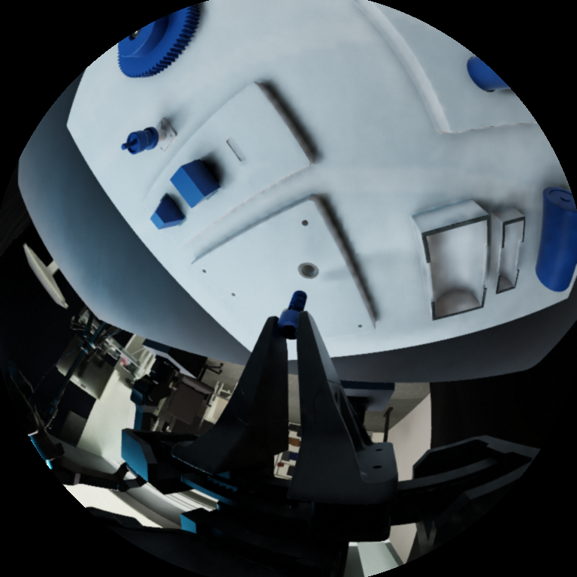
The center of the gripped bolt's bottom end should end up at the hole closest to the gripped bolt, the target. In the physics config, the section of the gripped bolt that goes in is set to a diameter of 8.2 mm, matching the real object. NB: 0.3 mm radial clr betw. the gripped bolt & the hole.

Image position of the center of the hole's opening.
(308, 270)
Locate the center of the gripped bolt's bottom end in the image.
(300, 295)
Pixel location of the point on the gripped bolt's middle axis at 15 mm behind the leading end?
(295, 312)
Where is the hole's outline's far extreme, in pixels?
(306, 276)
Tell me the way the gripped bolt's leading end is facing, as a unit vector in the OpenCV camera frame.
[0.22, -0.53, 0.82]
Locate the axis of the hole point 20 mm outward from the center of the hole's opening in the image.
(301, 293)
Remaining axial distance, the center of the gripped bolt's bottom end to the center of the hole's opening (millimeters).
17 mm
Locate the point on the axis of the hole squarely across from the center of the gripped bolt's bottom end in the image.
(302, 290)
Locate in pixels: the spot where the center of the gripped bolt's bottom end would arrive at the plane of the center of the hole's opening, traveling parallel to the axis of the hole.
(305, 276)
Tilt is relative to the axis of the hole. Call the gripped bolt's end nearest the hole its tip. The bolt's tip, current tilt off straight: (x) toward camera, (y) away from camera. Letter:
y
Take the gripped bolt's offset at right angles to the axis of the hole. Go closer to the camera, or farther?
Closer.
